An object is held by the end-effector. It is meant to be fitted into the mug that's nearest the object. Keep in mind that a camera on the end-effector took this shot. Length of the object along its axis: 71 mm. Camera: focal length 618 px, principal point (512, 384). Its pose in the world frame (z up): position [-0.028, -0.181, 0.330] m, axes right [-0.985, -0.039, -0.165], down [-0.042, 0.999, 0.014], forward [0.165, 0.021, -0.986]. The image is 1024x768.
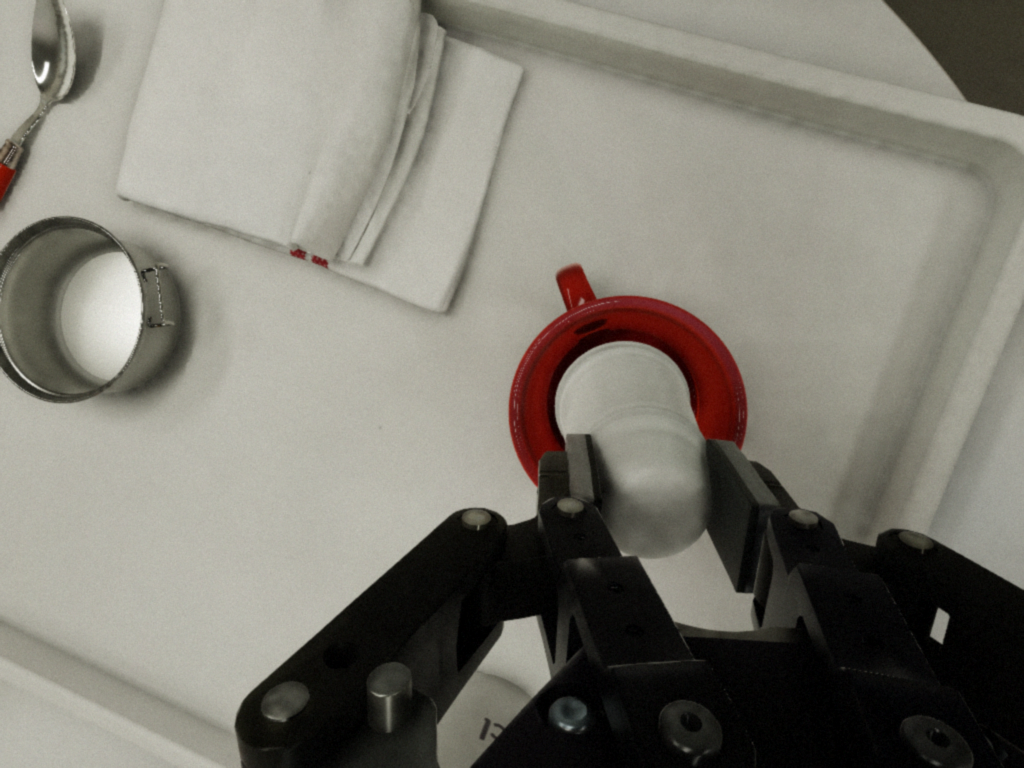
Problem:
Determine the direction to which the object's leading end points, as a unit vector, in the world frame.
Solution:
[0.13, -0.32, -0.94]

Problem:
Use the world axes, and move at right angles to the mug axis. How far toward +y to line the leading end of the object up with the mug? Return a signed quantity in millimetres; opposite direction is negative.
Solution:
4.6

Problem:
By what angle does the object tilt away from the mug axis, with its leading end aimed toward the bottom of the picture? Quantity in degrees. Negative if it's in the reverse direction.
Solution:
-19

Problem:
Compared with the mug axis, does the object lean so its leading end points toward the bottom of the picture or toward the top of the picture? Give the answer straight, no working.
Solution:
up

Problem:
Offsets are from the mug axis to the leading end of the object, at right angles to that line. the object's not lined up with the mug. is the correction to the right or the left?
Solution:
to the right

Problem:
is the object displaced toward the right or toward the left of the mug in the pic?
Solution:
toward the left

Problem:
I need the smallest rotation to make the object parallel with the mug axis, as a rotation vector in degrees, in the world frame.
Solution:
[19, 8, 0]

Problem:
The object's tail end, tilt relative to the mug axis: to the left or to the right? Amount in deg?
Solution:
right, 7°

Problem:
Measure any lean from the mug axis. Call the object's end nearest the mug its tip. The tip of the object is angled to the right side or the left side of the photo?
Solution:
It is angled to the left side.

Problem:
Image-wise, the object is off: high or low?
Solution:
High
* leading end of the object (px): (621, 404)
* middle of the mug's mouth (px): (625, 413)
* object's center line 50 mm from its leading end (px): (644, 474)
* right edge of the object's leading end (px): (688, 402)
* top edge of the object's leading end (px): (624, 340)
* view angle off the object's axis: 23°
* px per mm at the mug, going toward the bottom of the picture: 2.6
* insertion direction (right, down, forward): [0.17, -0.01, 0.99]

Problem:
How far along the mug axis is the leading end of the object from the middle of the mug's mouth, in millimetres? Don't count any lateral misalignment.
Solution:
Unclear from nearly end-on: roughly 7 to 33 mm. A look from the side would settle it.
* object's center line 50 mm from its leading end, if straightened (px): (623, 413)
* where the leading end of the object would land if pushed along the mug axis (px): (620, 401)
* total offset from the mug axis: 5.0 mm
